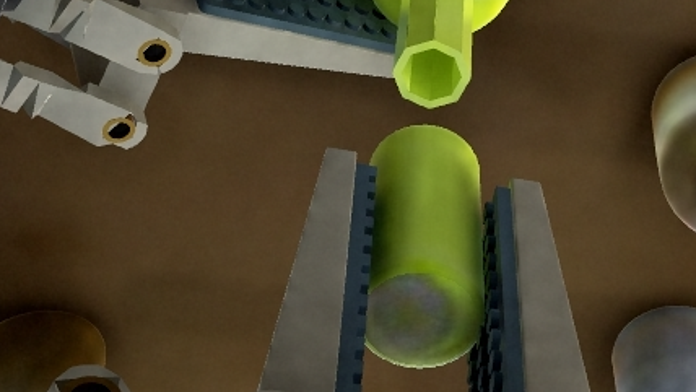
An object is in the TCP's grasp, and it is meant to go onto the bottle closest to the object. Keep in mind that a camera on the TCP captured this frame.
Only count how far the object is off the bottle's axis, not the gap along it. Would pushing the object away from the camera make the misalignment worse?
Yes
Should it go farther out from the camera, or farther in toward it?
Farther in toward the camera, 2 mm.
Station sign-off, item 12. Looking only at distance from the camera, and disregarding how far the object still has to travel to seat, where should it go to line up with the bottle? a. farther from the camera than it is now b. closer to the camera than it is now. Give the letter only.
b
